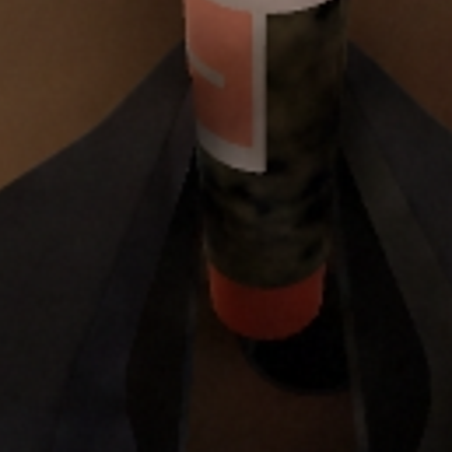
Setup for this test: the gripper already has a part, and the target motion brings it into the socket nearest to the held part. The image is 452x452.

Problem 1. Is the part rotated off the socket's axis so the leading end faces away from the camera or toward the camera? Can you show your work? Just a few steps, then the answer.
Leading end at (266, 297)
50 mm back along its center line: (267, 49)
If it were straight, that would be at (267, 69)
The difference has a component of 20.6 px away from the camera
At about 6.12 px/mm, that's 20.6 / 6.12 = 3.4 mm
Its tail end leans asin(3.4 / 50) = 4° that way, so its leading end points toward the camera
Answer: Toward
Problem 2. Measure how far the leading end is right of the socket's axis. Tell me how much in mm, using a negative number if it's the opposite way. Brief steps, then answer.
Leading end at (266, 297), socket at (313, 330)
Gap along the axis ≈ 0.9 mm
Pushed straight in, it lands at (266, 300)
Its miss has a component of 48.0 px left
Scale that way ≈ 6.61 px/mm
Offset = 48.0 / 6.61 = 7.3 mm
Answer: -7.3
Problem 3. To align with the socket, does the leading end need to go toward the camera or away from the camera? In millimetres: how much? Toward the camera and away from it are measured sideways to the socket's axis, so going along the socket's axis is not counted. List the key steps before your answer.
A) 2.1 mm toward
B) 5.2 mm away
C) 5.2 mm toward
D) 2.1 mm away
Leading end at (266, 297), socket at (313, 330)
Gap along the axis ≈ 0.9 mm
Pushed straight in, it lands at (266, 300)
Its miss has a component of 28.8 px away from the camera
Scale that way ≈ 5.54 px/mm
Offset = 28.8 / 5.54 = 5.2 mm
Answer: C
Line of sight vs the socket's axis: 28°
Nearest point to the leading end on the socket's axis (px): (313, 328)
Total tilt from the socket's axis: 4°
